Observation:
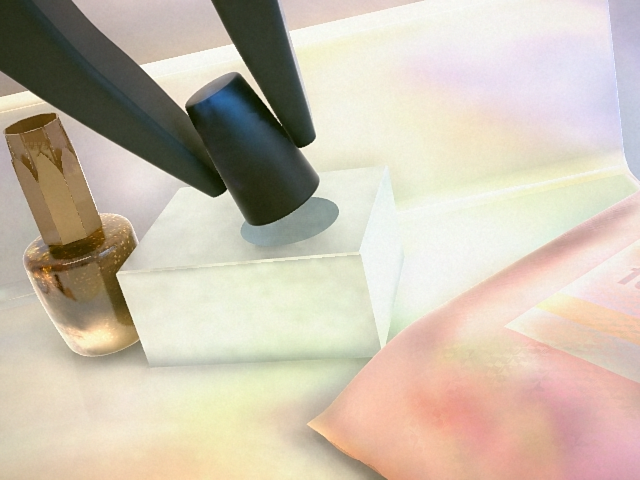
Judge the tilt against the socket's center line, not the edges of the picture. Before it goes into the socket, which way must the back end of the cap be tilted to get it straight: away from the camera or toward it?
The back end must be tilted 3° toward the camera.
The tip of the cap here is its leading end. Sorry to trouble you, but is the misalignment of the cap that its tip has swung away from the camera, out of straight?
No
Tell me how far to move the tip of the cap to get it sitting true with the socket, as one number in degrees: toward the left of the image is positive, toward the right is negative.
18°
